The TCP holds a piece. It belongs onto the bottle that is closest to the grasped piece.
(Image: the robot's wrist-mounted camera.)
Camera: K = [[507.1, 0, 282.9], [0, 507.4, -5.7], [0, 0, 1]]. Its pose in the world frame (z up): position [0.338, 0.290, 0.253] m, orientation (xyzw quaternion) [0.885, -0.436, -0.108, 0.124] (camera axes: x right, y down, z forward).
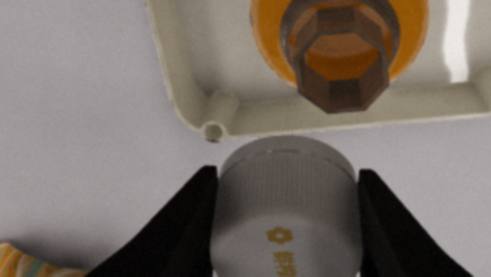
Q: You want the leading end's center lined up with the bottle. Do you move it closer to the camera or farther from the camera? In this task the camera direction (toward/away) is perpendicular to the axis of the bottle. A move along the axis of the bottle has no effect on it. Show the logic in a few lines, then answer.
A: Leading end at x=287, y=183, bottle at x=341, y=72
Gap along the axis ≈ 24.0 mm
Pushed straight on, it lands at x=294, y=124
Its miss has a component of 54.4 px farther from the camera
Scale that way ≈ 3.34 px/mm
Offset = 54.4 / 3.34 = 16.3 mm
Answer: closer
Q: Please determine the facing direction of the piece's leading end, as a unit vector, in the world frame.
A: [0.15, 0.17, -0.97]
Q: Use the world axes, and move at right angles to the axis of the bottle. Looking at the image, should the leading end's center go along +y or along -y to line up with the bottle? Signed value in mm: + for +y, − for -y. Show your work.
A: Move right ≈ 11.9 mm, along [0.59, -0.81, 0.00]
Move farther from the camera ≈ -16.3 mm, along [-0.81, -0.59, 0.00]
y: 11.9 × -0.81 + -16.3 × -0.59 = 0.0 mm
Answer: 0.0
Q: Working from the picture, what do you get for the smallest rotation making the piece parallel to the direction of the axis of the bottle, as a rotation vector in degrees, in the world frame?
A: [-10, 8, 0]
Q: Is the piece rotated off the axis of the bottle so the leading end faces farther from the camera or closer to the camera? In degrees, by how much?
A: 13° closer
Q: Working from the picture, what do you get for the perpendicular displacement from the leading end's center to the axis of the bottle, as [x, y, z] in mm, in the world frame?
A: [20.2, -0.1, 0.0]
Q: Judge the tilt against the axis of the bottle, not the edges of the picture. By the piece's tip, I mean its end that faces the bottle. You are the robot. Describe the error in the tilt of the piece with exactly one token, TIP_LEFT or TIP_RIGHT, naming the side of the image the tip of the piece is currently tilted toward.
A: TIP_LEFT
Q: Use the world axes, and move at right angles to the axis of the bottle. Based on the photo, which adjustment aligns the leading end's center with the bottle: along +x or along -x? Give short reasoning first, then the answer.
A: Move right ≈ 11.9 mm, along [0.59, -0.81, 0.00]
Move farther from the camera ≈ -16.3 mm, along [-0.81, -0.59, 0.00]
x: 11.9 × 0.59 + -16.3 × -0.81 = 20.2 mm
Answer: +x
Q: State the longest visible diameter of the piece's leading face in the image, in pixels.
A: 138
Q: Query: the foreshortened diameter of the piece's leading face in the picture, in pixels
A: 92
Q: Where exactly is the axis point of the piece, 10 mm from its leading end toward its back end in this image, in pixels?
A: x=286, y=223
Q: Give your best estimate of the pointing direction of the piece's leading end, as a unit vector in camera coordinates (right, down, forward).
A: [0.03, -0.52, 0.86]
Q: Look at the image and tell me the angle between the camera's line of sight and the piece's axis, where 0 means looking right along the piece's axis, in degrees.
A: 52
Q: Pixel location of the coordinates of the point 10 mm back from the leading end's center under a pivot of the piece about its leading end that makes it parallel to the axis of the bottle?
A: x=284, y=215
